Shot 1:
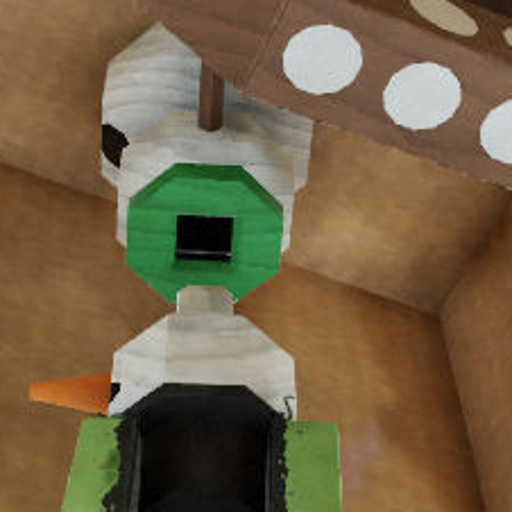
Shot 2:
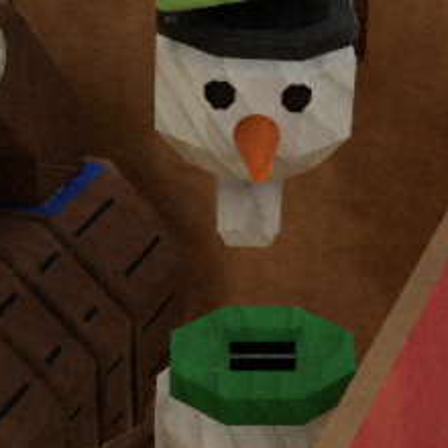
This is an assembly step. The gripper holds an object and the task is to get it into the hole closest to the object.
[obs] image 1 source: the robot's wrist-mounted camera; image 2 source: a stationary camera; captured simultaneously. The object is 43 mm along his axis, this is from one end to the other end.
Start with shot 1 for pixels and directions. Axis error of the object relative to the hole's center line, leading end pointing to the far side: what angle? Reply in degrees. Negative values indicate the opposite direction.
-2
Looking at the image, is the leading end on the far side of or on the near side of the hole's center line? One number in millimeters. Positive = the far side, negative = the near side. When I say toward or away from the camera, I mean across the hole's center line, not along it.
-2.5
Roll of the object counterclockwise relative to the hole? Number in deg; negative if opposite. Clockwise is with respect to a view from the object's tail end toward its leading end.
+1
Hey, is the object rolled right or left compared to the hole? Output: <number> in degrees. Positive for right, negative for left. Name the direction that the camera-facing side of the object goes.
-1
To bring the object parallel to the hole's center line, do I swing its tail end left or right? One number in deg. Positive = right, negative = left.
0
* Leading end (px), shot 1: (204, 299)
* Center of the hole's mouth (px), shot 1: (204, 243)
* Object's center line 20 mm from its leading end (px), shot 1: (202, 399)
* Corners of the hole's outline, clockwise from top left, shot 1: (173, 215), (238, 218), (234, 270), (170, 267)
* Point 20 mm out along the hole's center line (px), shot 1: (202, 326)
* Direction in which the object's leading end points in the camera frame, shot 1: [-0.01, -0.49, 0.87]
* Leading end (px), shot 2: (246, 238)
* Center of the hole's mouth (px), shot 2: (263, 349)
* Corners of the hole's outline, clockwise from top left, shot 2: (224, 330), (299, 330), (303, 368), (225, 368)
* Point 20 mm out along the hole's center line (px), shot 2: (266, 216)
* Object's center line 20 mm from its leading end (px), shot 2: (253, 95)
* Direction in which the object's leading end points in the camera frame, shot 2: [-0.11, 0.87, 0.48]
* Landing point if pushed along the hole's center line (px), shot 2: (244, 348)
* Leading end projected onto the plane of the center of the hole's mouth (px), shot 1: (205, 230)
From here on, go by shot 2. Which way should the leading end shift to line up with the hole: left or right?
Right
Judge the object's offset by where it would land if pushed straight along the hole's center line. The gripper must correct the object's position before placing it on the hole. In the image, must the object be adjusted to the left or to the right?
To the right
